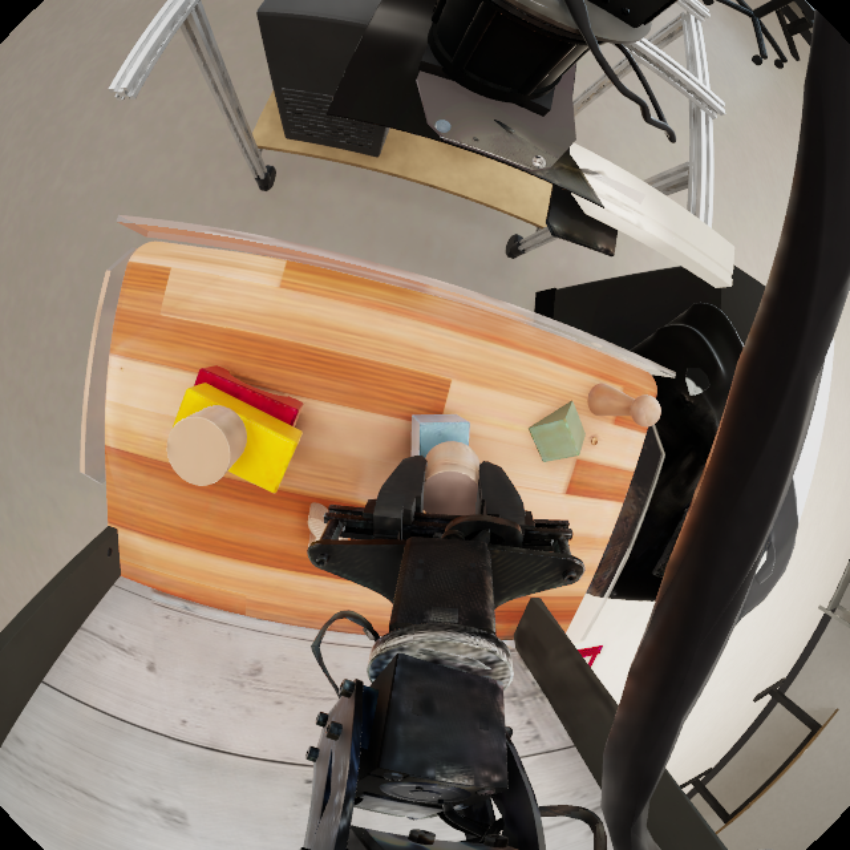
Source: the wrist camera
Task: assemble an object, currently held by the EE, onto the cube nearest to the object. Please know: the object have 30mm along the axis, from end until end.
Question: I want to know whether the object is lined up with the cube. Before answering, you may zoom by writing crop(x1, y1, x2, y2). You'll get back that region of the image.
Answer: crop(410, 380, 550, 520)
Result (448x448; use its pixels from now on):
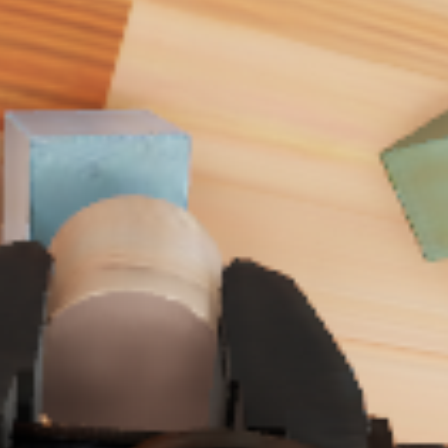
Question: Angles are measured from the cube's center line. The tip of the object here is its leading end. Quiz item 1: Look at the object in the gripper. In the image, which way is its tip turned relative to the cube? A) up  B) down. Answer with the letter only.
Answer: A
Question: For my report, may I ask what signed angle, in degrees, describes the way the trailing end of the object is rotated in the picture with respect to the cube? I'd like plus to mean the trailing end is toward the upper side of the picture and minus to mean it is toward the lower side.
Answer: -11°
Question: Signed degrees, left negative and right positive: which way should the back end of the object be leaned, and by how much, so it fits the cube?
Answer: +16°
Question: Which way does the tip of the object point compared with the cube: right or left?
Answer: Right
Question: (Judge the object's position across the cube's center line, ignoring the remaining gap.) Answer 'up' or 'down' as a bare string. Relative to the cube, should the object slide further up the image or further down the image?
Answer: up
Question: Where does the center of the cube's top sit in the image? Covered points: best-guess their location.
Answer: (109, 219)
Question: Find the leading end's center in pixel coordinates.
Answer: (133, 274)
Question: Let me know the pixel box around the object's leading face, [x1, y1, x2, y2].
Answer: [45, 194, 223, 348]
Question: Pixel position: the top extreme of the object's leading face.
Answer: (134, 193)
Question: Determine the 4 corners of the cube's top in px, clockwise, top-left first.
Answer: (29, 136), (193, 133), (185, 296), (26, 304)
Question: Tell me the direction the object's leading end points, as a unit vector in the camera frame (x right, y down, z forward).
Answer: [0.08, -0.39, 0.92]
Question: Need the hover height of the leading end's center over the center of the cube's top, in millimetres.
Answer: 19.4 mm
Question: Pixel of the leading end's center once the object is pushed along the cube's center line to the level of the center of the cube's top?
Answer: (104, 242)
